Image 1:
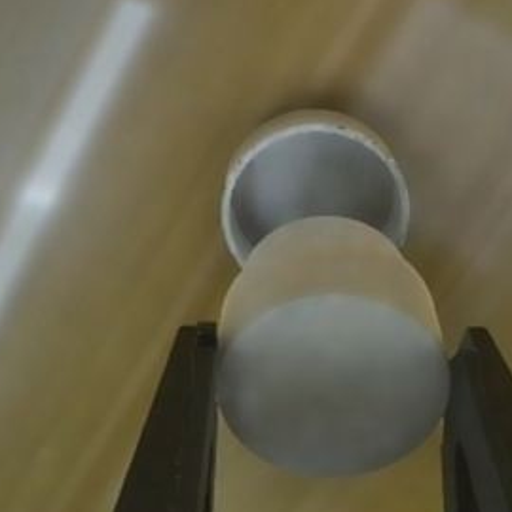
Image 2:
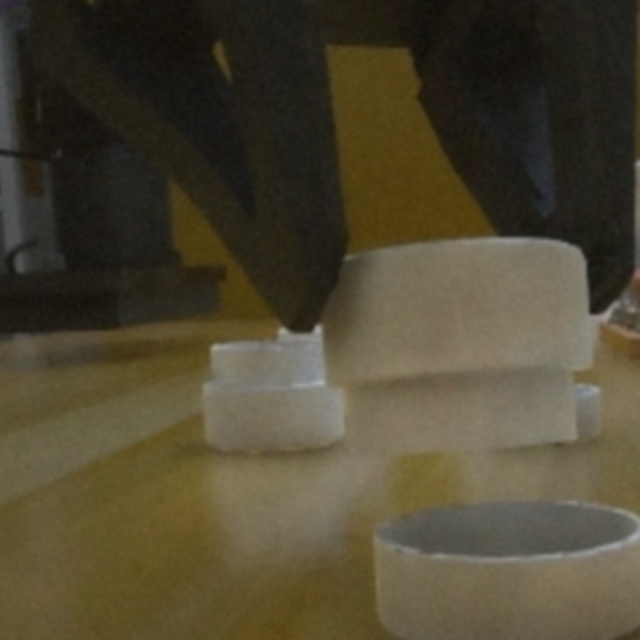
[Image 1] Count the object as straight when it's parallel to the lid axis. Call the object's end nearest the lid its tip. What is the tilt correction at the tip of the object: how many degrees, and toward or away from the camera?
8° away from the camera

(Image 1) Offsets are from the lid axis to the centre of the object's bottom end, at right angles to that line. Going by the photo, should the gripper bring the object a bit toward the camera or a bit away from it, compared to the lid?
A bit toward the camera, 10 mm.

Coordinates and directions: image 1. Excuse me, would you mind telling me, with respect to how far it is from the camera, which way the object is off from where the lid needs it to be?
Too far from the camera

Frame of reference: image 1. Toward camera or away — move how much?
10 mm toward the camera.

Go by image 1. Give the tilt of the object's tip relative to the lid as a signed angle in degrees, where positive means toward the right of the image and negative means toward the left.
+2°

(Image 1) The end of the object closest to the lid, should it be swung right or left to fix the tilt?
It should be swung left.

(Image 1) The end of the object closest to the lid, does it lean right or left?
It leans right.
